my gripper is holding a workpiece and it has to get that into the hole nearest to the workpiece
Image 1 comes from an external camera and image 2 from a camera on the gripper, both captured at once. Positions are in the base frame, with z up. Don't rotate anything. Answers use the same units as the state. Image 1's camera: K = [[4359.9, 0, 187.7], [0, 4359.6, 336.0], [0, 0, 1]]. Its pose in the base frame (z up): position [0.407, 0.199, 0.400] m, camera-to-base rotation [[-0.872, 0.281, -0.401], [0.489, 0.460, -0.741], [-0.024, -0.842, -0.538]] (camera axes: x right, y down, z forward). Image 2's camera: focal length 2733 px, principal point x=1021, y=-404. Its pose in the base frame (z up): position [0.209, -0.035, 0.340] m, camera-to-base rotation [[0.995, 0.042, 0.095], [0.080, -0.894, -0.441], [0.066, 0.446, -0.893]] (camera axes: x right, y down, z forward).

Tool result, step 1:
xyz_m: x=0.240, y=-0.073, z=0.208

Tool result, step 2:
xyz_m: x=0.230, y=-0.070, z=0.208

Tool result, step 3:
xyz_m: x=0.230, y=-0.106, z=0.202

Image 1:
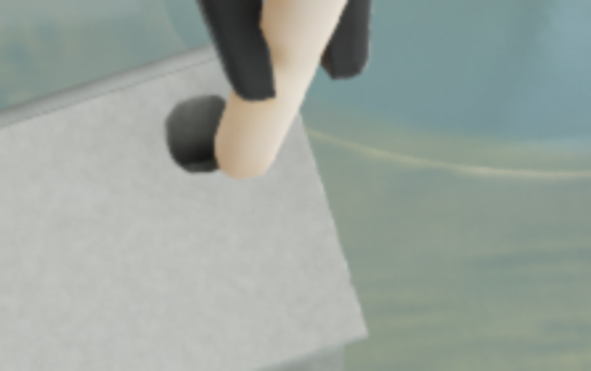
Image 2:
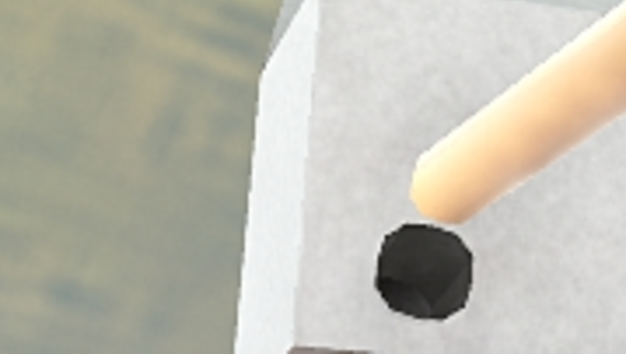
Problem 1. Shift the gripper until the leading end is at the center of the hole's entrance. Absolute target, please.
x=0.227, y=-0.121, z=0.196
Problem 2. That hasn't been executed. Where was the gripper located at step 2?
x=0.230, y=-0.070, z=0.208
